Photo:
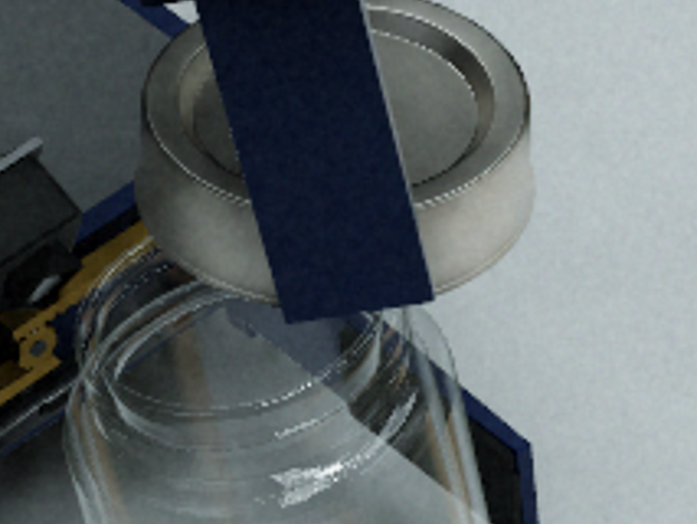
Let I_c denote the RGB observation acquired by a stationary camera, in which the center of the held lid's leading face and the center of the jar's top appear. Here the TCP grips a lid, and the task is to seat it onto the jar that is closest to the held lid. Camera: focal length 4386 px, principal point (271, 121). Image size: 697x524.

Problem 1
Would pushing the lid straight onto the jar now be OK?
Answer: Not yet. Tilt the lid's top 11° to the left and 2° further from the camera, pivoting on its bottom. Shift the lid 23.2 mm to the left and 7.1 mm nearer to the camera. Then slide it straight on.

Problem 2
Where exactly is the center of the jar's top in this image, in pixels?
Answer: (233, 304)

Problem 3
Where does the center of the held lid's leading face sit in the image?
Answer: (334, 186)

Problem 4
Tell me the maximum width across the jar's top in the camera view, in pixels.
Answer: 328 px

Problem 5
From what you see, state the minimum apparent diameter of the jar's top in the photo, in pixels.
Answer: 203 px

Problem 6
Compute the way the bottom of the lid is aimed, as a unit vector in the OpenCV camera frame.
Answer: [0.00, 0.79, 0.61]

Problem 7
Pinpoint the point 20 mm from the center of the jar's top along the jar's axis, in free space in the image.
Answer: (212, 220)

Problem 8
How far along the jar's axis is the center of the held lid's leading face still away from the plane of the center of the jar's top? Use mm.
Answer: 15.7 mm

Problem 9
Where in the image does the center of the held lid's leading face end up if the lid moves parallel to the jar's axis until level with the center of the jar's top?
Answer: (350, 251)

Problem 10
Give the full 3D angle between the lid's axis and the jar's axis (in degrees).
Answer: 11°
